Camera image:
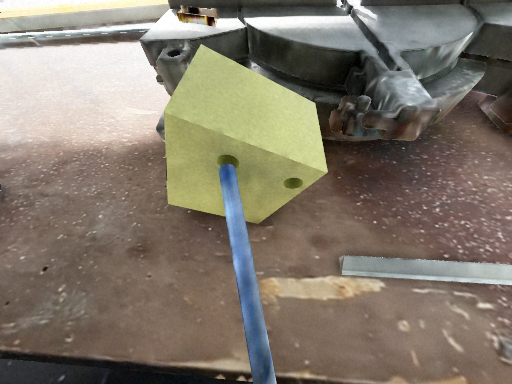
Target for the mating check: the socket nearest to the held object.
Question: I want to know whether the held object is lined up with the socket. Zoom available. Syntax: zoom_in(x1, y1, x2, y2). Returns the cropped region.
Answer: zoom_in(160, 130, 260, 230)
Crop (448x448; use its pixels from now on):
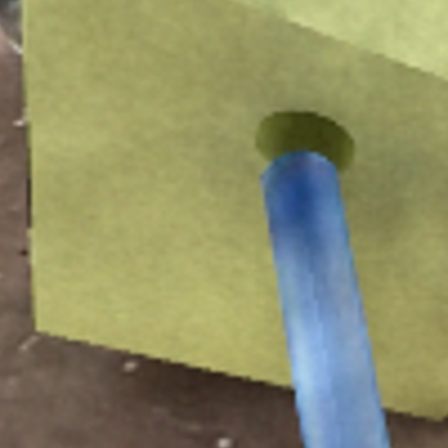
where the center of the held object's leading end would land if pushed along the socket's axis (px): [303, 129]
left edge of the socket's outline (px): [253, 134]

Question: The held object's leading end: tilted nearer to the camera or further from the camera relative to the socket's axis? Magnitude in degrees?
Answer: nearer, 11 deg

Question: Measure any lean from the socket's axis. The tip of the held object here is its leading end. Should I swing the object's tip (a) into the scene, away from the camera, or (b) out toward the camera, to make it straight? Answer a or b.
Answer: a
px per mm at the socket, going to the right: 9.1
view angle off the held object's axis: 65 deg

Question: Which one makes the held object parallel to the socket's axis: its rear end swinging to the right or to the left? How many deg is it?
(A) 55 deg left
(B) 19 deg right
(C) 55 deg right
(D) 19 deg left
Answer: D

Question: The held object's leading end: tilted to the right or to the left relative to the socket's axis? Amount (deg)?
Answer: left, 19 deg
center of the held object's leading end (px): [296, 163]
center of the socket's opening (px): [305, 145]
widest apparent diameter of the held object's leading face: 76 px
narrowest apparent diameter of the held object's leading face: 33 px
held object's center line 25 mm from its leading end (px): [337, 397]

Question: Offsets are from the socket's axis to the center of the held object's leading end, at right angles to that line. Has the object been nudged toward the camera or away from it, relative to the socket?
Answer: Toward it
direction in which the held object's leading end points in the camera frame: [-0.20, -0.94, 0.26]
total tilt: 22 deg
